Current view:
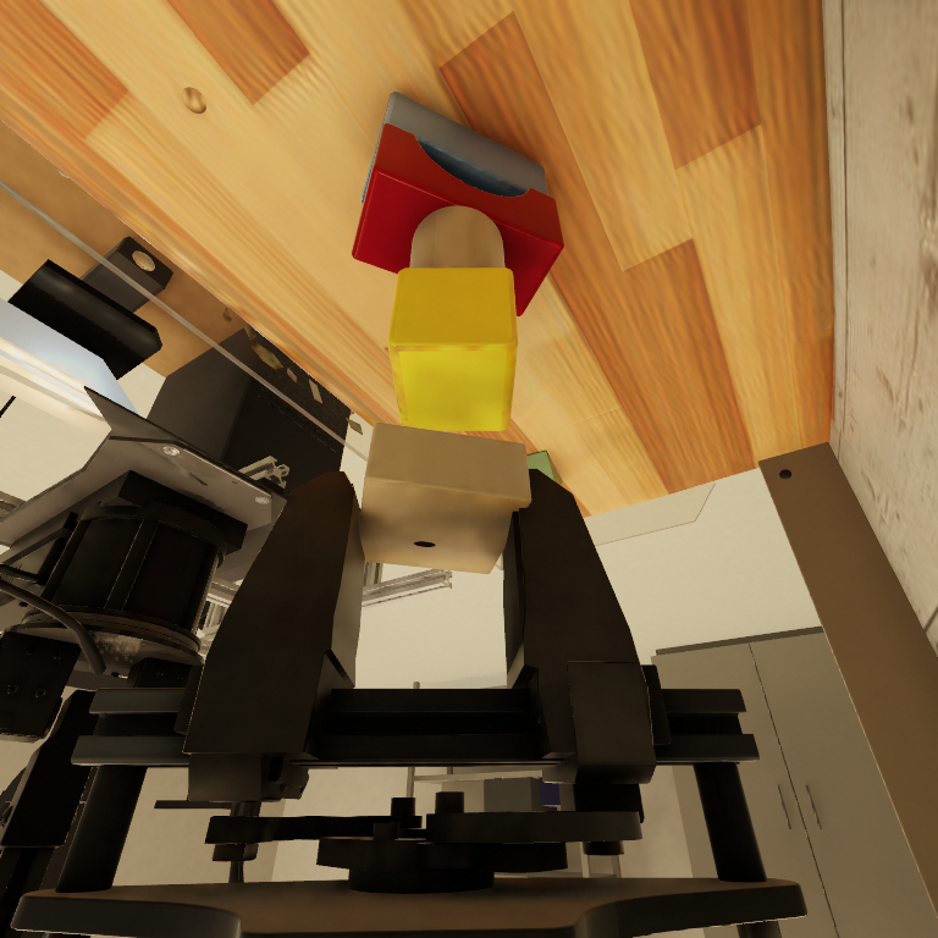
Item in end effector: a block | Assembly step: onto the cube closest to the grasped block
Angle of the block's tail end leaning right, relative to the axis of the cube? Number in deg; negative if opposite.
1
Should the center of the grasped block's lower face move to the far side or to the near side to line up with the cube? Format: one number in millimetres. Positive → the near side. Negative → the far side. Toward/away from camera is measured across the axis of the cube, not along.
0
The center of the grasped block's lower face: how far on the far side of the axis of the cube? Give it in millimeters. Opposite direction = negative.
0
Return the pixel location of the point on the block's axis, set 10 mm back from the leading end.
(437, 516)
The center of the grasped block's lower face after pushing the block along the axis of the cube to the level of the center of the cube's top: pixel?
(442, 394)
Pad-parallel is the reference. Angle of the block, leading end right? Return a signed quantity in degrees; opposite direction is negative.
0
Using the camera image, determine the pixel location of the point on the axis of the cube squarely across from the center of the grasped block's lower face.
(451, 478)
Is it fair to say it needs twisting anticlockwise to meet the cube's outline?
Yes
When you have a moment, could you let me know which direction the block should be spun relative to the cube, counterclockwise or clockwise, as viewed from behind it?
Counterclockwise
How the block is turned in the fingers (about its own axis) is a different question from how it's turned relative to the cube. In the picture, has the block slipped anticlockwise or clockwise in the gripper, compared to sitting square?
clockwise
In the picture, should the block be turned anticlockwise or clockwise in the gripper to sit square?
anticlockwise
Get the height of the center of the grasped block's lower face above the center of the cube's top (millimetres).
24 mm
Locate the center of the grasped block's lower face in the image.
(438, 476)
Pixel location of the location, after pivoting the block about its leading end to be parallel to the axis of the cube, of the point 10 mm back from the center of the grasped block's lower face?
(436, 518)
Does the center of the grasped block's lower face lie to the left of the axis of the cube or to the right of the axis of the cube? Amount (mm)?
Left, 3 mm
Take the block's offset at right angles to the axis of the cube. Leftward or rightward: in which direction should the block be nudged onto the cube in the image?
Rightward
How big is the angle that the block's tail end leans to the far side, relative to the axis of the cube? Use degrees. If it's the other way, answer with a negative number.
-3
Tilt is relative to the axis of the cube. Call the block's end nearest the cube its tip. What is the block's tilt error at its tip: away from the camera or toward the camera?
The tip is off by 3° away from the camera.
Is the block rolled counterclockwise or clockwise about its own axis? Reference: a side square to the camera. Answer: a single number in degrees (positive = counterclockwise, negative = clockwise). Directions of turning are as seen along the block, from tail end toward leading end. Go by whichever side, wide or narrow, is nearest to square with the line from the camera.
-9
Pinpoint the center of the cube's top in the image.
(453, 395)
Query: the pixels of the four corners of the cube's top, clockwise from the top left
(388, 347), (517, 348), (507, 434), (401, 433)
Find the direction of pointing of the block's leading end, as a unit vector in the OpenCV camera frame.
[-0.01, -0.79, 0.62]
